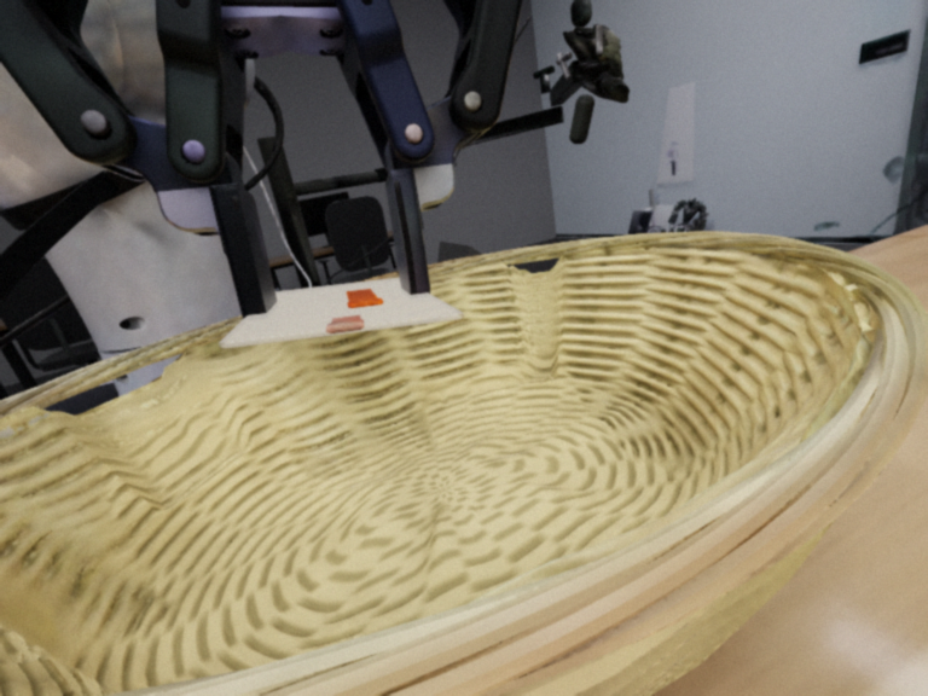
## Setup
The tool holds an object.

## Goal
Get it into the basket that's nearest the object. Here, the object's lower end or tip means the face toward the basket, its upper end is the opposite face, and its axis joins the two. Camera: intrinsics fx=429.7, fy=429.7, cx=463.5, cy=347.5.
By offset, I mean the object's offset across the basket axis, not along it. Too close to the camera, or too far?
Too far.

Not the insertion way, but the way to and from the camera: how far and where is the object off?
24 mm too far from the camera

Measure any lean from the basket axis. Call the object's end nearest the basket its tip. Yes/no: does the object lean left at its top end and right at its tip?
no

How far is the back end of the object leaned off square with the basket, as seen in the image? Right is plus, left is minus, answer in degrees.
7°

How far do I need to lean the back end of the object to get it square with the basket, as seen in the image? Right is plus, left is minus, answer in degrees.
-7°

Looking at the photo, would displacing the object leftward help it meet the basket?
No

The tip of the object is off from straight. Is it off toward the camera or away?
toward

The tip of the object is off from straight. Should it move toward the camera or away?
away
